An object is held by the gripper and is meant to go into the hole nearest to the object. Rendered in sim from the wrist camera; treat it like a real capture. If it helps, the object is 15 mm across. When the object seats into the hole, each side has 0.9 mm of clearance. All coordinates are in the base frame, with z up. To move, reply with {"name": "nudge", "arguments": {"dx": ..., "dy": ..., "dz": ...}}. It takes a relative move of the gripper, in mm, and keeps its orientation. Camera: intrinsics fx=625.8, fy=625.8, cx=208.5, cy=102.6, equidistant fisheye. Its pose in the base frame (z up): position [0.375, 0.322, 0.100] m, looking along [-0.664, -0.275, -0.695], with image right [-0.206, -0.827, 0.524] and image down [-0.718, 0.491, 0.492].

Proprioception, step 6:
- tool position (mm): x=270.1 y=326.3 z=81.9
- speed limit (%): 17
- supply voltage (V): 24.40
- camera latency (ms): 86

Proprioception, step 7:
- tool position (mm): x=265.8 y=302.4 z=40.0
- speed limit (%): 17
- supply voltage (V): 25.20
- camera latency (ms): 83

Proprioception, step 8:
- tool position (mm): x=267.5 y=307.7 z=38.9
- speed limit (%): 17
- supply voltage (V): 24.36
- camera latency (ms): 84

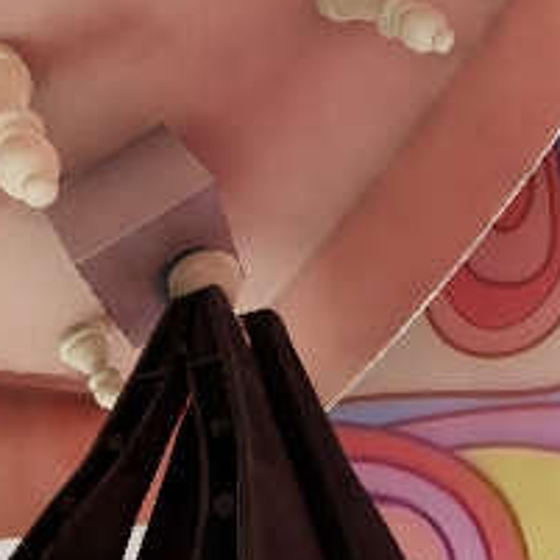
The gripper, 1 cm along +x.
{"name": "nudge", "arguments": {"dx": 10.0, "dy": 0.0, "dz": 0.0}}

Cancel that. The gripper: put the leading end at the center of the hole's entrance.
{"name": "nudge", "arguments": {"dx": -4.1, "dy": 2.5, "dz": -5.4}}

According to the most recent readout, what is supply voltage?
24.36 V

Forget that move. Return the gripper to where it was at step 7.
{"name": "nudge", "arguments": {"dx": -1.7, "dy": -5.3, "dz": 1.1}}
